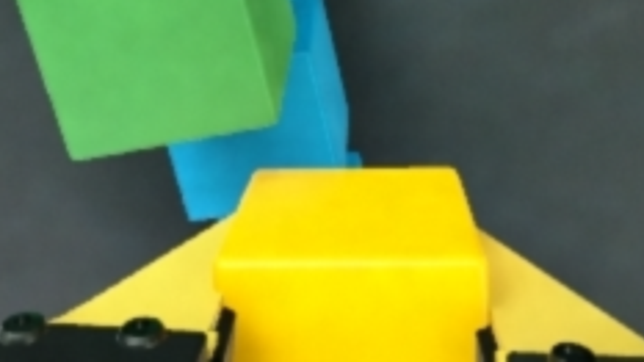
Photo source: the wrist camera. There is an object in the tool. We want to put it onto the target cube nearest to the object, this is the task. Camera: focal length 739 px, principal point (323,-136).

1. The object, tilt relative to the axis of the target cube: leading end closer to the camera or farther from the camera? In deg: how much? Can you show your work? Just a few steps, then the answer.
If it were straight, the object would be seen about 41° from end-on
It's seen about 25° from end-on
Its back end leans 41 - 25 = 16° closer to the camera, so its leading end points farther from the camera
Final answer: Farther, 16°
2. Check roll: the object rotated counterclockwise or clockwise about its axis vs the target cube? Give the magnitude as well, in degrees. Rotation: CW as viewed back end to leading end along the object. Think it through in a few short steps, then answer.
Across its leading end, its midline runs from (255,271) to (460,271)
Matched to the target cube, that would run from (257,289) to (458,253)
So it's rolled about 10° clockwise
Final answer: Clockwise, 10°
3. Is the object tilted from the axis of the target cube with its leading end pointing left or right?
Right
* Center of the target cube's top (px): (247,140)
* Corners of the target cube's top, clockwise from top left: (145,79), (310,50), (346,200), (187,225)
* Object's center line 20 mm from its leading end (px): (354,351)
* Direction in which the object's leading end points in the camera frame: [0.06, 0.07, 1.00]
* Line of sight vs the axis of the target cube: 34°
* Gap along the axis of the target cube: 25.6 mm
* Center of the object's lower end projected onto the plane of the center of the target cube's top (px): (358,164)
